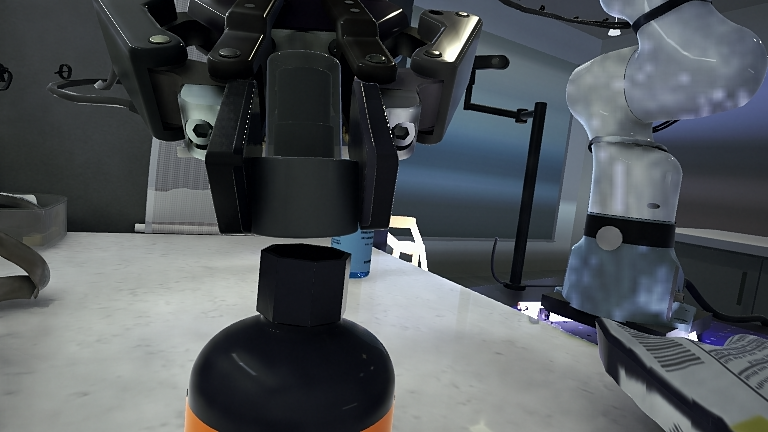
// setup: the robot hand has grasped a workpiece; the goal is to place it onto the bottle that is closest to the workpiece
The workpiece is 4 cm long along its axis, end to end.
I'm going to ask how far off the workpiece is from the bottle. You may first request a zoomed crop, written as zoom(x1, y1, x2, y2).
zoom(100, 20, 450, 370)
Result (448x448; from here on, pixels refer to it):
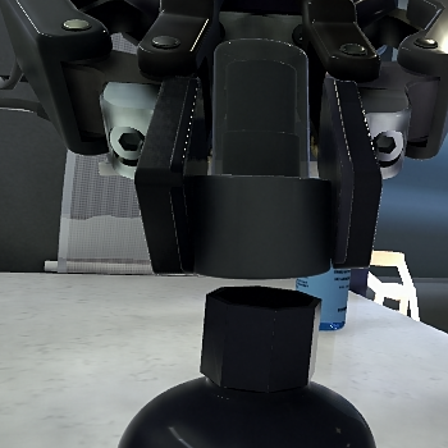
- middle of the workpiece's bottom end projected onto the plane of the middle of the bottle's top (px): [259, 291]
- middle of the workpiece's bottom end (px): [261, 270]
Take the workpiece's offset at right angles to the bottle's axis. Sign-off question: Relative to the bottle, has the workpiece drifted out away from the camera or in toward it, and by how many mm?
Out away from the camera, 5 mm
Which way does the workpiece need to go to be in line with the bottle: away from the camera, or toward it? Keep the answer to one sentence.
It needs to go toward the camera.
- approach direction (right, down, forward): [-0.11, 0.99, 0.10]
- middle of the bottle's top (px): [265, 296]
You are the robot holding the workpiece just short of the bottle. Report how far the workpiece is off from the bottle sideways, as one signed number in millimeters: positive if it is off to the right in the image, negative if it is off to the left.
-1 mm
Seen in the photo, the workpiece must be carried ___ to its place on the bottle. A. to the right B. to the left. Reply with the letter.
A
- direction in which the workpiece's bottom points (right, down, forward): [-0.02, 1.00, 0.10]
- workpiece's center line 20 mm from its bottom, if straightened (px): [271, 163]
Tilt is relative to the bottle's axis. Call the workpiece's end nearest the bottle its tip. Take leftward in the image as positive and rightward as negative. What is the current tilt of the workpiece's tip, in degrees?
-5°
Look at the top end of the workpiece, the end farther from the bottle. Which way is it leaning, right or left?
Left
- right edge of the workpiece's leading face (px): [330, 270]
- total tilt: 5°
